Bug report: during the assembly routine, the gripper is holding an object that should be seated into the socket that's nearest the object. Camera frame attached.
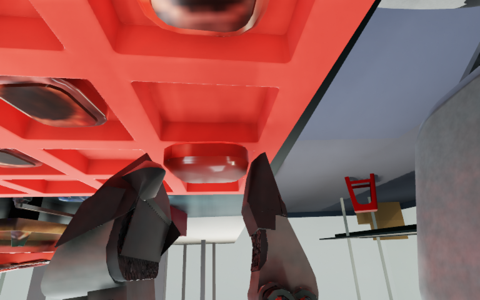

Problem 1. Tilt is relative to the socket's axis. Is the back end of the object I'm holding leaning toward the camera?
No.
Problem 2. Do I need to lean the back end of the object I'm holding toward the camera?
Yes.
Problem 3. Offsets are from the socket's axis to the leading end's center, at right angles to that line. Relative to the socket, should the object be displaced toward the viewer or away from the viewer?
Toward the viewer
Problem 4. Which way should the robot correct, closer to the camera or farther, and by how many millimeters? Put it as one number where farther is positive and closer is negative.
-2.7 mm
